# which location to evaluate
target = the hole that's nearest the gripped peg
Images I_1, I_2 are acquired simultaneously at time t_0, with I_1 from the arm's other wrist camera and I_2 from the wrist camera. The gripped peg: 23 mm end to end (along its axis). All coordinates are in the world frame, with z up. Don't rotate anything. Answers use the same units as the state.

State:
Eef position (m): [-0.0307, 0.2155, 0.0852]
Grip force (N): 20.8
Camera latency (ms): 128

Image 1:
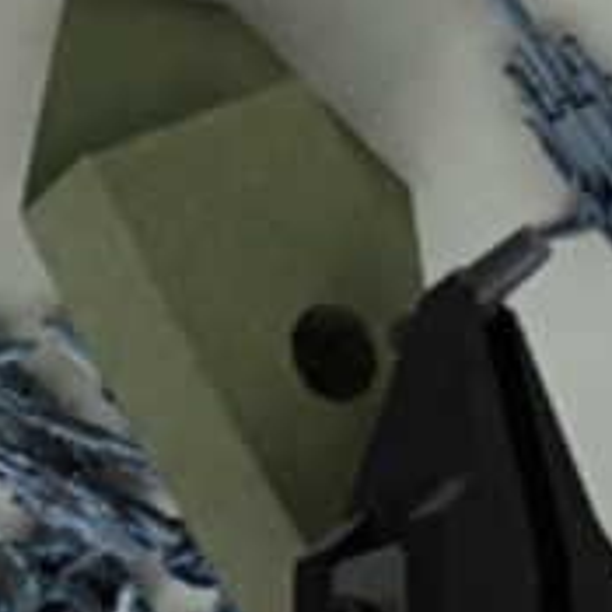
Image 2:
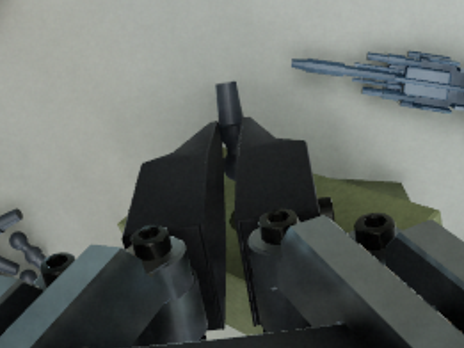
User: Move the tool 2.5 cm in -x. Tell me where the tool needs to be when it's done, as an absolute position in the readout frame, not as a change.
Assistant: [-0.0557, 0.2155, 0.0852]

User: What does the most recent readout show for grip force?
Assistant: 20.8 N
